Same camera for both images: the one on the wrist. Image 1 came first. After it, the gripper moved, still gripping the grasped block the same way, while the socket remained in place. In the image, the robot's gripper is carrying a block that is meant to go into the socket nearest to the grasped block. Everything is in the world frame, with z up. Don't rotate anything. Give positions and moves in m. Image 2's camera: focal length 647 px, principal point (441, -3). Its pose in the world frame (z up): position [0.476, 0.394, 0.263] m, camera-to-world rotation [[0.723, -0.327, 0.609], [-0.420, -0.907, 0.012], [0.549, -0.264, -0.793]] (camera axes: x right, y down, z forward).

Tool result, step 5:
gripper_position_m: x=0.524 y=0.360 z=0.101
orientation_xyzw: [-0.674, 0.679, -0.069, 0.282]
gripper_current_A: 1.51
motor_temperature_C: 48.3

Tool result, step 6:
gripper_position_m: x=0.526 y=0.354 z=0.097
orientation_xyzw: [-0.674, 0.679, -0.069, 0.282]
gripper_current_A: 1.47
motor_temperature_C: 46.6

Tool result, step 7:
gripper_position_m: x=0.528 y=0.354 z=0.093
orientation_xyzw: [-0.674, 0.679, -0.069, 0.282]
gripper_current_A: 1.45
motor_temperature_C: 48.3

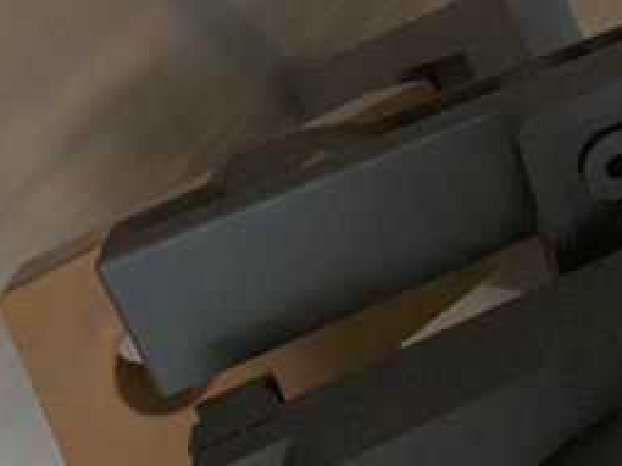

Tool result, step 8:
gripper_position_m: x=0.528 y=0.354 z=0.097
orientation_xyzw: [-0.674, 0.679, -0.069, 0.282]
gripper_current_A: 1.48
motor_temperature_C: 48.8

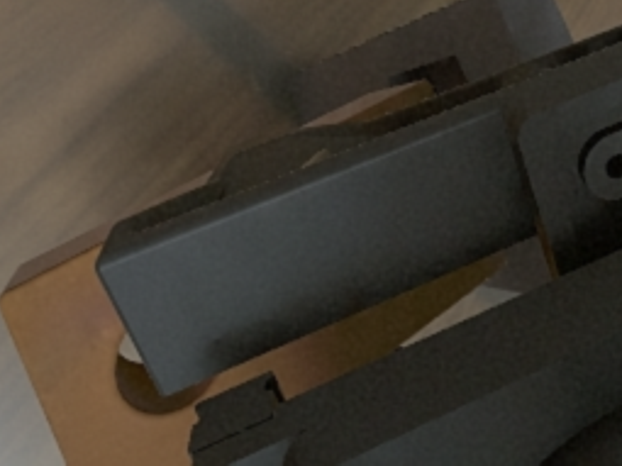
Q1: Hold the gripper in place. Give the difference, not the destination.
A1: x=0.000 y=0.000 z=0.000
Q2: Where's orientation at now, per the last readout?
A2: [-0.674, 0.679, -0.069, 0.282]
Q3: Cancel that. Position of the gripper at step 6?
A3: x=0.526 y=0.354 z=0.097
